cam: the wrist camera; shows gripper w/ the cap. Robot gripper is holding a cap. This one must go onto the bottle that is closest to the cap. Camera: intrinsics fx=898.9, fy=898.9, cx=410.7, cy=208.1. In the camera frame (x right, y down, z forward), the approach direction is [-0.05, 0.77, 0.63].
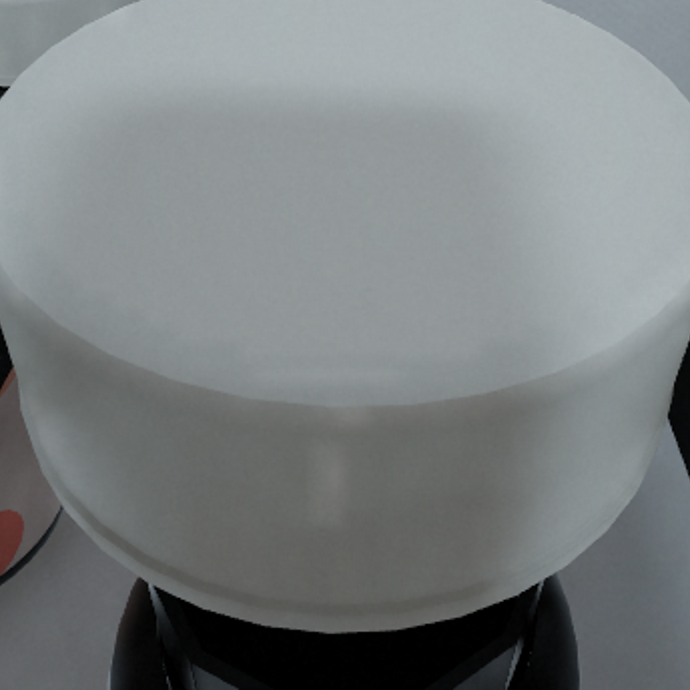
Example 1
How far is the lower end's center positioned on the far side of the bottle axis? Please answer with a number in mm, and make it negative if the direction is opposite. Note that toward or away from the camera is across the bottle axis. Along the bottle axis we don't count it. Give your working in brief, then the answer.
Lower end at (353, 323), bottle at (349, 507)
Gap along the axis ≈ 32.7 mm
Pushed straight on, it lands at (350, 549)
Its miss has a component of 41.3 px closer to the camera
Scale that way ≈ 8.87 px/mm
Offset = 41.3 / 8.87 = 4.7 mm
Final answer: -4.7
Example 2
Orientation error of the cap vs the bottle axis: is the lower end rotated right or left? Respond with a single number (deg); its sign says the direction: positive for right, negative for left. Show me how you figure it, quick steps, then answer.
Lower end at (353, 323)
10 mm back along its center line: (355, 225)
If it were straight, that would be at (355, 224)
The difference has a component of 0.0 px right
At about 14.23 px/mm, that's 0.0 / 14.23 = 0.0 mm
Its upper end leans asin(0.0 / 10) = 0° that way
Final answer: 0
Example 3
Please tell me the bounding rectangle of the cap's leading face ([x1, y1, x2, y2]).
[26, 144, 666, 630]
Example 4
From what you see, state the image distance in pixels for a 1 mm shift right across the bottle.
9.6
